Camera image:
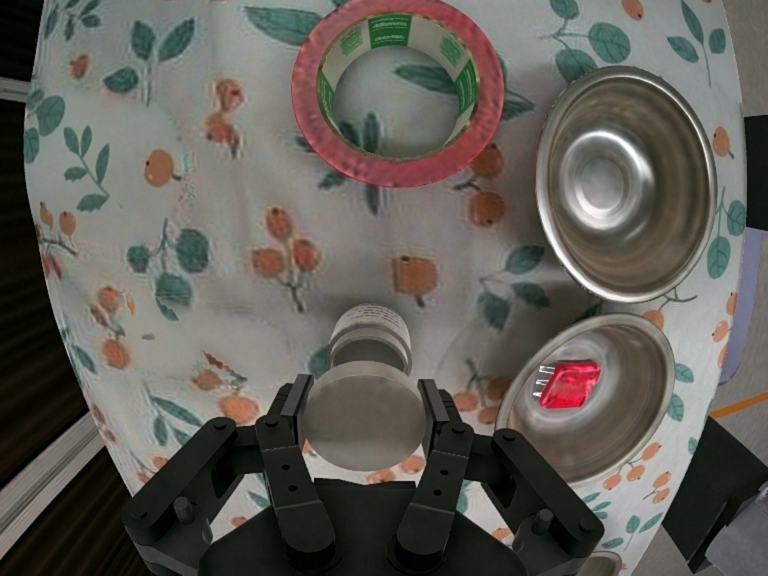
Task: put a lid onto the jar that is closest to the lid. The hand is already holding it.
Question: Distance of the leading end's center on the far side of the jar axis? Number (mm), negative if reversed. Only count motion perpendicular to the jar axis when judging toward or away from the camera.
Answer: 0
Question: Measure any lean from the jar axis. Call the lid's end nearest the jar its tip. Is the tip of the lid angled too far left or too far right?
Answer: Too far left
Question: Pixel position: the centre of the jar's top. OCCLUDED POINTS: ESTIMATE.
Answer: (367, 373)
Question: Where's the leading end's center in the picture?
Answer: (364, 411)
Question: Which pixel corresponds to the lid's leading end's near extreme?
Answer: (370, 360)
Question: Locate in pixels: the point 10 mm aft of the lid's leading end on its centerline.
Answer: (364, 425)
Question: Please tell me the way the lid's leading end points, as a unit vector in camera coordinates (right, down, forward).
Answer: [-0.04, -0.28, 0.96]
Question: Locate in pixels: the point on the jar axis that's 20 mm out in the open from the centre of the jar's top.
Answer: (365, 393)
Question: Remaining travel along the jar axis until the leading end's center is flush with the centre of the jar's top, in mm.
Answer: 35 mm
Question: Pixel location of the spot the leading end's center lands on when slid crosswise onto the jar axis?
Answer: (363, 411)
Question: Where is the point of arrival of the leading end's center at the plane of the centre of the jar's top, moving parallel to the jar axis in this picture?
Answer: (368, 374)
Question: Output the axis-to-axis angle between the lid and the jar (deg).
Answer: 3 deg
